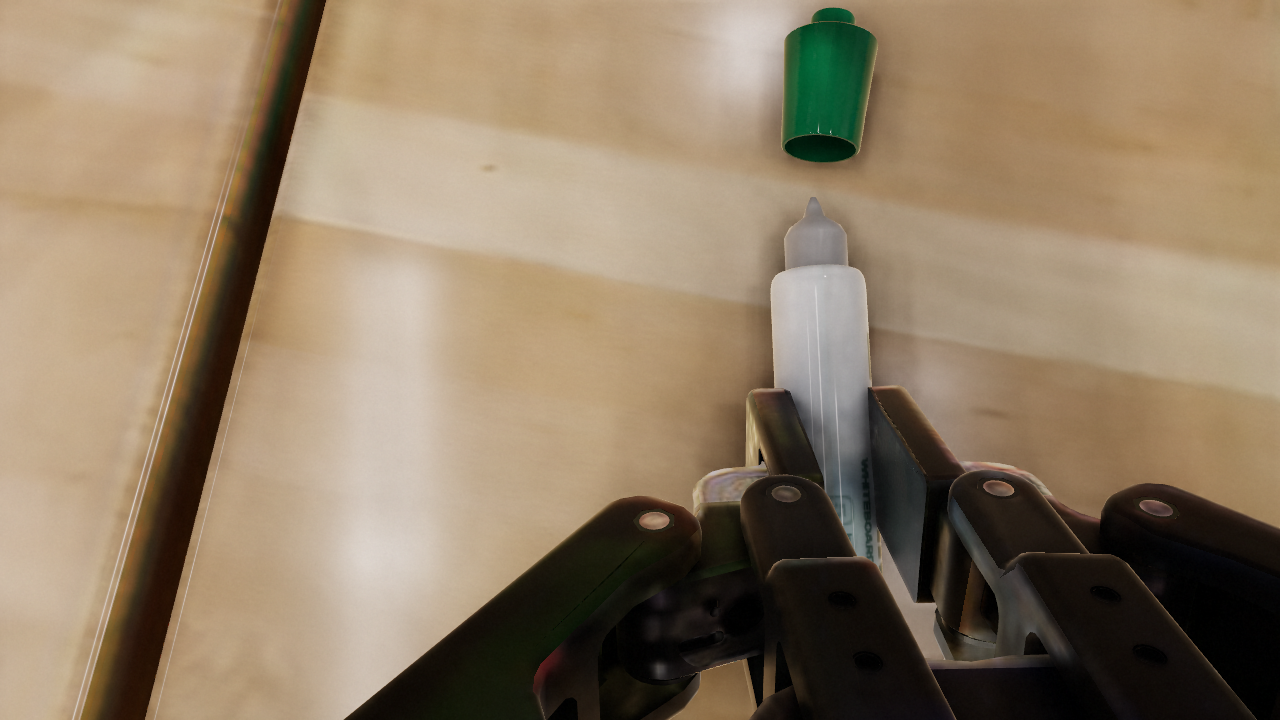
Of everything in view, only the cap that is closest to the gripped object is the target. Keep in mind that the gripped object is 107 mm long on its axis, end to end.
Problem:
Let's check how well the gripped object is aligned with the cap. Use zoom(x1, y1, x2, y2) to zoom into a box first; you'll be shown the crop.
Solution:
zoom(600, 10, 1030, 440)
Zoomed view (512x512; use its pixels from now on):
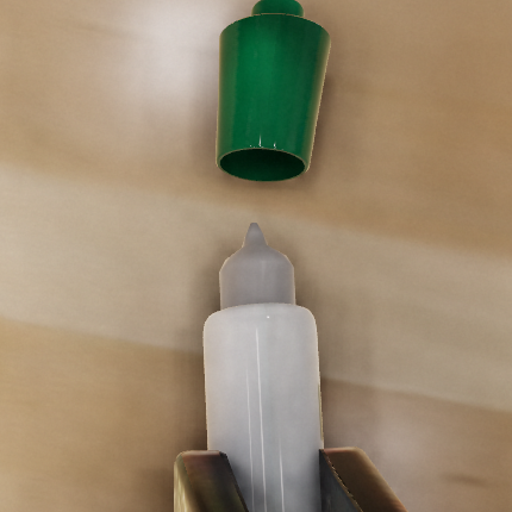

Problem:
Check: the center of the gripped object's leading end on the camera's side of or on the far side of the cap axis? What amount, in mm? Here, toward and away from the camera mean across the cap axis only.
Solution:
2 mm to the camera's side

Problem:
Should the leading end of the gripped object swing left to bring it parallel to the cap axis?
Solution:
No
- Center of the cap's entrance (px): x=261, y=165
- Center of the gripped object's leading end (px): x=253, y=223
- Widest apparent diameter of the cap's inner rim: 85 px
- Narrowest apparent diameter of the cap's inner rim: 32 px
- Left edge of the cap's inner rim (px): x=219, y=162
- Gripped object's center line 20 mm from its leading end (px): x=259, y=345
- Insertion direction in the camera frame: [0.12, -0.98, 0.13]
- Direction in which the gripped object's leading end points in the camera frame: [-0.02, -0.99, 0.15]
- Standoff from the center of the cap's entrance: 11 mm
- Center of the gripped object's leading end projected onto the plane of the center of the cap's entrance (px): x=260, y=161
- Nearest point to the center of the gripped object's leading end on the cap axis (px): x=255, y=227
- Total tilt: 8°
